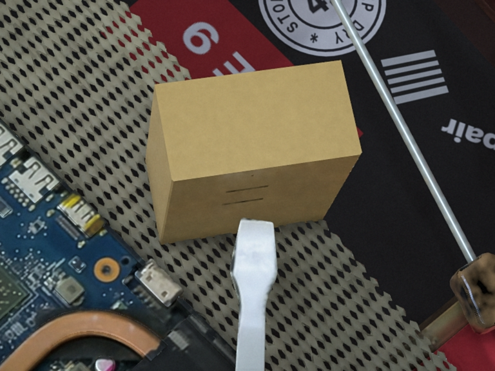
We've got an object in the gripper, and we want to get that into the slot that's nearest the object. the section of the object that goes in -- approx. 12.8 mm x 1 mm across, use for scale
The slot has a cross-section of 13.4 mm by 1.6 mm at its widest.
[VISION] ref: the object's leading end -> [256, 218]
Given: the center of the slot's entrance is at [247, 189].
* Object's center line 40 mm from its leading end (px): [251, 349]
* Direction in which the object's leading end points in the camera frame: [0.04, -0.94, 0.33]
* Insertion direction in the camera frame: [-0.19, -0.94, 0.29]
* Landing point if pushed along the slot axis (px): [250, 185]
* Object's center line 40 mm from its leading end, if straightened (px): [282, 348]
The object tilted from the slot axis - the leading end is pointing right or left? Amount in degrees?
Right, 12.8°
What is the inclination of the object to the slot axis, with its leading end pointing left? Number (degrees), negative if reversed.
-12.8
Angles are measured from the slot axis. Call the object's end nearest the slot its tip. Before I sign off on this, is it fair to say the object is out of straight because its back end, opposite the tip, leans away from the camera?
No
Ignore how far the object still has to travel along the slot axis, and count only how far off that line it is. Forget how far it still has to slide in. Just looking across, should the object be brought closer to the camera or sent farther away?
farther away
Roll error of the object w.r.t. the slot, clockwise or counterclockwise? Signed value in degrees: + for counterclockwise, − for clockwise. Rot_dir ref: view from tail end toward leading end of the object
9.0
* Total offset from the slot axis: 4 mm
